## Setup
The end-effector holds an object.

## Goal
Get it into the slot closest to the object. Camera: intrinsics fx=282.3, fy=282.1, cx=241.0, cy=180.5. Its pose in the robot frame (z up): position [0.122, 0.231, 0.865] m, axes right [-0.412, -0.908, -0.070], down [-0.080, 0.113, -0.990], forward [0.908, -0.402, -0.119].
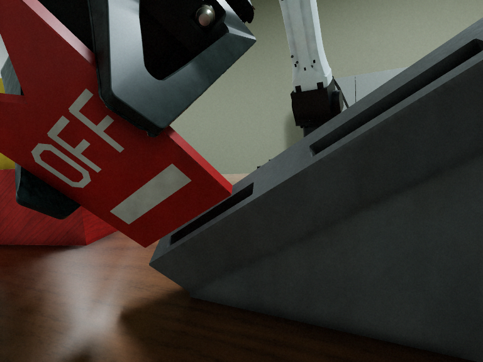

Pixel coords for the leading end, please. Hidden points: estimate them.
(186,219)
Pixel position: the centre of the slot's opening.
(206,217)
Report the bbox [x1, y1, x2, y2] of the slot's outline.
[165, 181, 253, 248]
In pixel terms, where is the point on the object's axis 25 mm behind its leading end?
(128,174)
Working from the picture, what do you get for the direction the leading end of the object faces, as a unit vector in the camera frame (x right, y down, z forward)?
[0.64, 0.63, 0.45]
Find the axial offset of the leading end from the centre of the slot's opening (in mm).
6.4
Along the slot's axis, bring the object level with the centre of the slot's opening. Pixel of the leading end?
(199,229)
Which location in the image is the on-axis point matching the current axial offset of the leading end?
(194,207)
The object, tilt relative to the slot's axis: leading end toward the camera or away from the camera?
away
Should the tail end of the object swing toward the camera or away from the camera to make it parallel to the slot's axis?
away
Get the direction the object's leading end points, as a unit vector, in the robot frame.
[0.09, -0.69, -0.72]
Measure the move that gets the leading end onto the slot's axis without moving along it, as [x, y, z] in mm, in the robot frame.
[1.5, -3.7, 3.6]
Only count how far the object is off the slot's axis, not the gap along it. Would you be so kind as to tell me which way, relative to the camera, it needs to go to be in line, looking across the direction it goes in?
Away from the camera
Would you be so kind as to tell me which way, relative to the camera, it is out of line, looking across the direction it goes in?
Toward the camera
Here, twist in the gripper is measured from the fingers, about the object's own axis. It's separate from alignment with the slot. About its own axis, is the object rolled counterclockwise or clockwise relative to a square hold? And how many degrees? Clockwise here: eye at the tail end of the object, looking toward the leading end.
0.7 degrees counterclockwise
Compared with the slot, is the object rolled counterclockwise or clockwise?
counterclockwise
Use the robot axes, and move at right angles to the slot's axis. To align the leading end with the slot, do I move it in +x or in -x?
+x
